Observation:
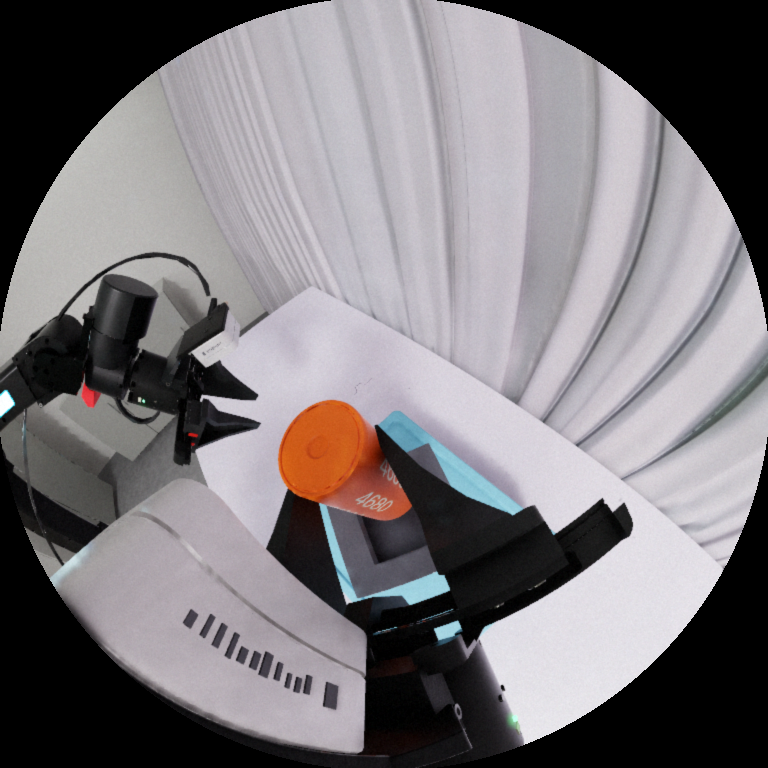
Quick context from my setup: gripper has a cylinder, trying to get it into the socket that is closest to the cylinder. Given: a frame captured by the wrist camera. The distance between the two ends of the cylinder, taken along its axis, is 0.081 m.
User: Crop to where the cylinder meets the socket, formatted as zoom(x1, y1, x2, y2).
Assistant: zoom(250, 360, 510, 620)
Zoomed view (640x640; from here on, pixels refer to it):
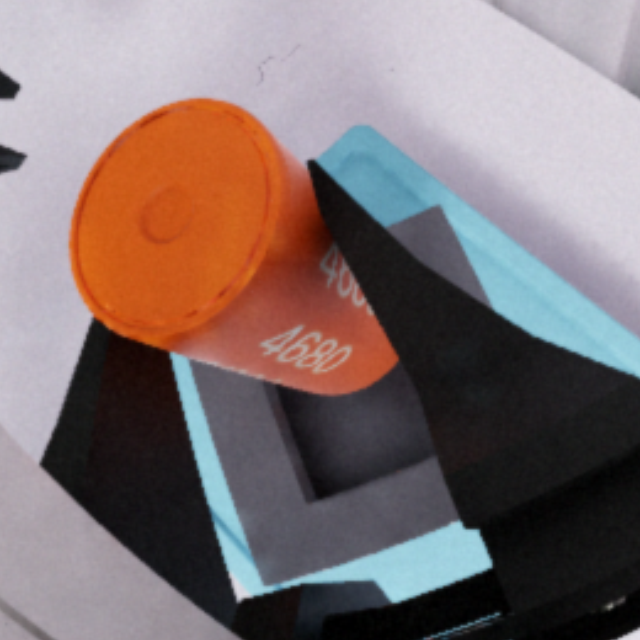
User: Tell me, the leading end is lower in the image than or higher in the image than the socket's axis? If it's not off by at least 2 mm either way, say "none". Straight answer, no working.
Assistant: higher
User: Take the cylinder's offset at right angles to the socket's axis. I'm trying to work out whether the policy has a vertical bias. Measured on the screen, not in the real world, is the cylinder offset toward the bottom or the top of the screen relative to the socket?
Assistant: Top
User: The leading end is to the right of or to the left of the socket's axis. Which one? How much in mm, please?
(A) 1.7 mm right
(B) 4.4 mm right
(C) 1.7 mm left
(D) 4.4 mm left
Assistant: D
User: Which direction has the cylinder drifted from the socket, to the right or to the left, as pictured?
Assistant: It has drifted to the left.
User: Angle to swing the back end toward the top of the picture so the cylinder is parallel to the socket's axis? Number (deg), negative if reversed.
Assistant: 1
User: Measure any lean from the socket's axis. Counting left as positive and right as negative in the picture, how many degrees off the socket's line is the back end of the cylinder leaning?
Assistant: 12°
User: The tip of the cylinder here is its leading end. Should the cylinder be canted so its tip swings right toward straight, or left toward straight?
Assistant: Left
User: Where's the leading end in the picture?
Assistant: (335, 313)
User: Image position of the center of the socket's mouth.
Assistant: (358, 394)
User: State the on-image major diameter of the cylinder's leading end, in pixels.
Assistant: 165 px
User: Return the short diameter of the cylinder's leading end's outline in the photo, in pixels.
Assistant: 151 px
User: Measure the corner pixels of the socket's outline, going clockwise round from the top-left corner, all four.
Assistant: (249, 346), (405, 284), (477, 438), (306, 505)
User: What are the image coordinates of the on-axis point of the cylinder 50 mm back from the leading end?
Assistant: (248, 262)
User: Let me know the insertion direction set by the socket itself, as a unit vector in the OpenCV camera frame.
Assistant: [0.18, 0.59, 0.79]
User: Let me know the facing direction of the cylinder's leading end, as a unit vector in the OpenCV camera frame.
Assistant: [0.38, 0.54, 0.76]
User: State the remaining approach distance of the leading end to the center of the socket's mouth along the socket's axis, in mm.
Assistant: Hard to tell from nearly end-on: probably 10 to 30 mm. A side view would help.
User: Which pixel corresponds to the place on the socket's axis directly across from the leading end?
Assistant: (352, 388)
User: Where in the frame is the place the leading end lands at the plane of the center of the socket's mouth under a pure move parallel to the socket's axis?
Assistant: (342, 323)
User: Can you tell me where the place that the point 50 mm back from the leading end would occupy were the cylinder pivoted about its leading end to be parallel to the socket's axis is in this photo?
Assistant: (294, 254)
